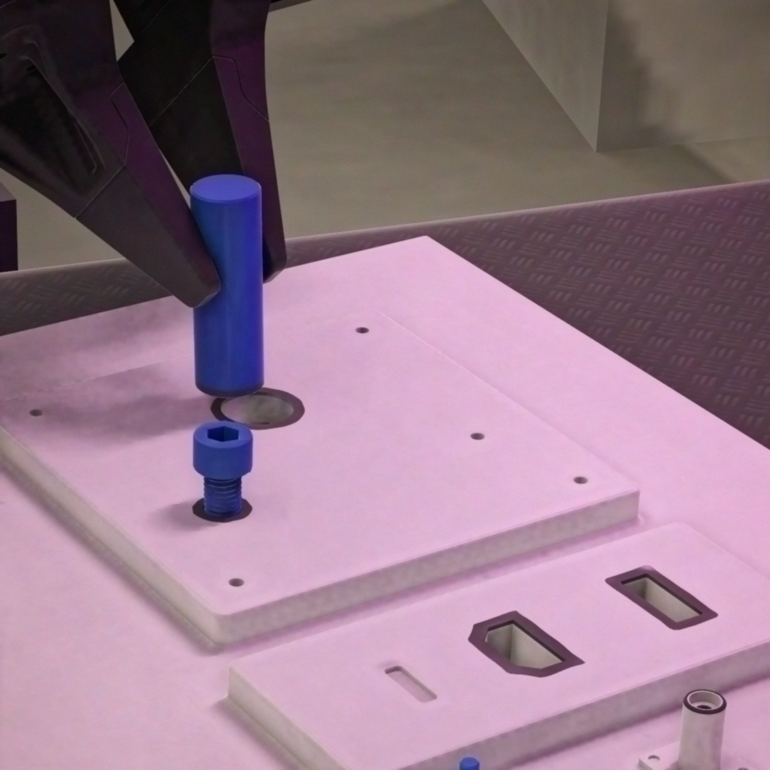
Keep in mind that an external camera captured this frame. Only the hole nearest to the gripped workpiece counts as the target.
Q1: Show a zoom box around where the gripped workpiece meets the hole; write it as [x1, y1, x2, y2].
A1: [40, 120, 430, 510]
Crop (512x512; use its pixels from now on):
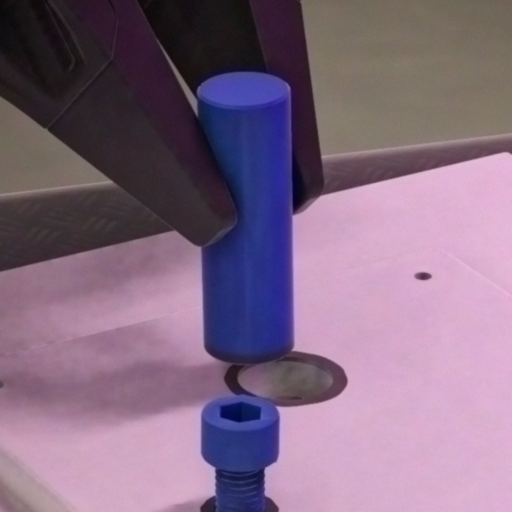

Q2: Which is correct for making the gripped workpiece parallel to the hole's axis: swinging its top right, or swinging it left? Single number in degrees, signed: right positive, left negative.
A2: +2

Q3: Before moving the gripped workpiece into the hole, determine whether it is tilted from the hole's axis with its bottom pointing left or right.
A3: Right

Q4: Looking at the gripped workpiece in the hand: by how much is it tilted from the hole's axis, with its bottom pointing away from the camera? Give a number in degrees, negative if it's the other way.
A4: 0

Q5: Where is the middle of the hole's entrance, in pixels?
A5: (285,378)

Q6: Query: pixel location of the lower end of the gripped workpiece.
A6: (249,346)

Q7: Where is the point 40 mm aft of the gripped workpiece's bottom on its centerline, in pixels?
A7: (245,139)

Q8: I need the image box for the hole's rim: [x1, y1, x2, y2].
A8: [237, 356, 333, 400]

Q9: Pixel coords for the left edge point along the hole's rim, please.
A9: (236,377)

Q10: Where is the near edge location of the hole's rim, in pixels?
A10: (285,400)

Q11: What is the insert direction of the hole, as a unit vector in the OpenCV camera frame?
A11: [-0.03, 0.89, 0.45]

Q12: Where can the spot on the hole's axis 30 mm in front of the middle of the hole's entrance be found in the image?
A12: (287,225)

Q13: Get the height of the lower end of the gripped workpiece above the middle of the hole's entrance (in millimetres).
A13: 6 mm

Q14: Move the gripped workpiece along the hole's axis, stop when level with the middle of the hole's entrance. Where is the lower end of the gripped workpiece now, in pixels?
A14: (248,377)
